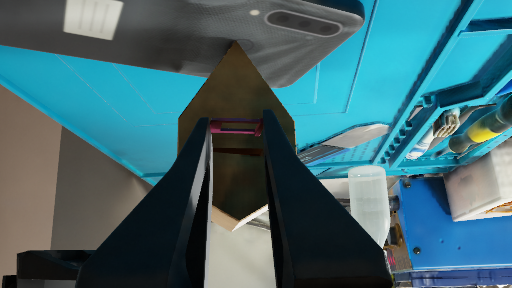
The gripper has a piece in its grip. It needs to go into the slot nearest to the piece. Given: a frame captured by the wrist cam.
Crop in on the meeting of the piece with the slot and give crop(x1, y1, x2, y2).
crop(170, 80, 290, 200)
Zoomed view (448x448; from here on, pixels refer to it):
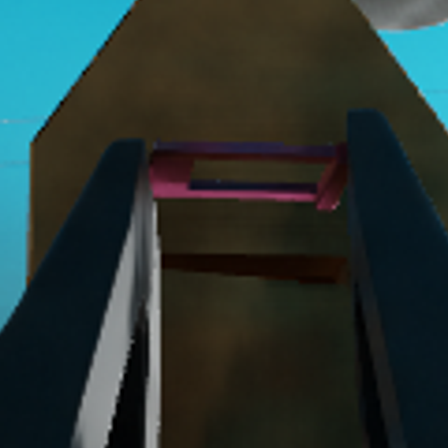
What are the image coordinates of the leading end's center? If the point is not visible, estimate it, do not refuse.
(239, 199)
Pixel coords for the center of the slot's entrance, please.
(255, 269)
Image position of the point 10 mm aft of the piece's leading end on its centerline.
(252, 163)
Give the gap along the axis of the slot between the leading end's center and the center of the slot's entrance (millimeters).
11.1
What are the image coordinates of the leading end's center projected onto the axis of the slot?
(269, 236)
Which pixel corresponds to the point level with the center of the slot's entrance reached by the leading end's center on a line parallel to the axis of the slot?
(227, 233)
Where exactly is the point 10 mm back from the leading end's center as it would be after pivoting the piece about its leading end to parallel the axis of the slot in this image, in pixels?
(251, 164)
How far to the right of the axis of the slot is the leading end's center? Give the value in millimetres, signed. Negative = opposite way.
-4.0
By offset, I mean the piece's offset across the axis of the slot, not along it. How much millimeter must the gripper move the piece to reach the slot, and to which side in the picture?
4.0 mm to the right
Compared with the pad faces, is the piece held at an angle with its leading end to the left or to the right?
Left
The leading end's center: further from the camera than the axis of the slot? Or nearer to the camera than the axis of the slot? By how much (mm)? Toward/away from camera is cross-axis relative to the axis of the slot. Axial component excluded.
2.6 mm further
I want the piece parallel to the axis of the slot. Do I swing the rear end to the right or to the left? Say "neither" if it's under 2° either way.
neither
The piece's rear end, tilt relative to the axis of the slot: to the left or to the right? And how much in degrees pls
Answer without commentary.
0.3° right
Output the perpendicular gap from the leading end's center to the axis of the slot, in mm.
4.8
